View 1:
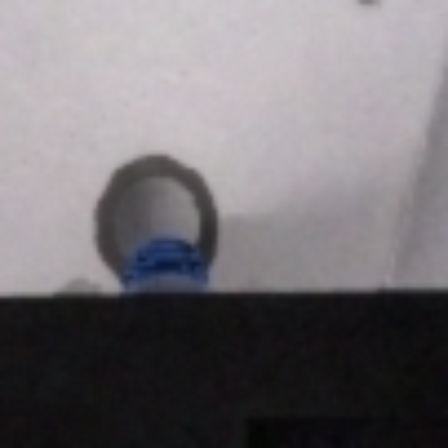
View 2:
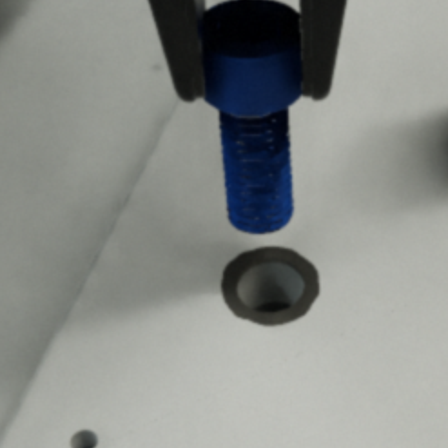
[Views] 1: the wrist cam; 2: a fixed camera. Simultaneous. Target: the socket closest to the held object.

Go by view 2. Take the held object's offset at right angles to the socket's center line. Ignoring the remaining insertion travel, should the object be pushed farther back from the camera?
No.
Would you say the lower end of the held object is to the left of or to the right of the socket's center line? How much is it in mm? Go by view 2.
0 mm
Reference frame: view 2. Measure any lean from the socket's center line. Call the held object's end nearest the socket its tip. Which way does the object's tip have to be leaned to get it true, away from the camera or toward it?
Away
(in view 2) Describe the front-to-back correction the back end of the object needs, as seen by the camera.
Leaning toward the camera
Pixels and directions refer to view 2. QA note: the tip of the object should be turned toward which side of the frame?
Right
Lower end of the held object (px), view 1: (165, 282)
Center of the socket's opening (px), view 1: (156, 224)
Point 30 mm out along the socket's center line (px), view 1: (167, 249)
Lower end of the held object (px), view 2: (260, 215)
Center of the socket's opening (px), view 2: (270, 284)
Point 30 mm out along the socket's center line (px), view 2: (254, 128)
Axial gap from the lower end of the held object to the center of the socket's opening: 9 mm
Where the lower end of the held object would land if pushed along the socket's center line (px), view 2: (265, 258)
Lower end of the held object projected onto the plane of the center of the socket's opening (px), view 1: (162, 273)
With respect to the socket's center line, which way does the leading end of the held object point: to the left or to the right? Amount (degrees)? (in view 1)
1 degree right
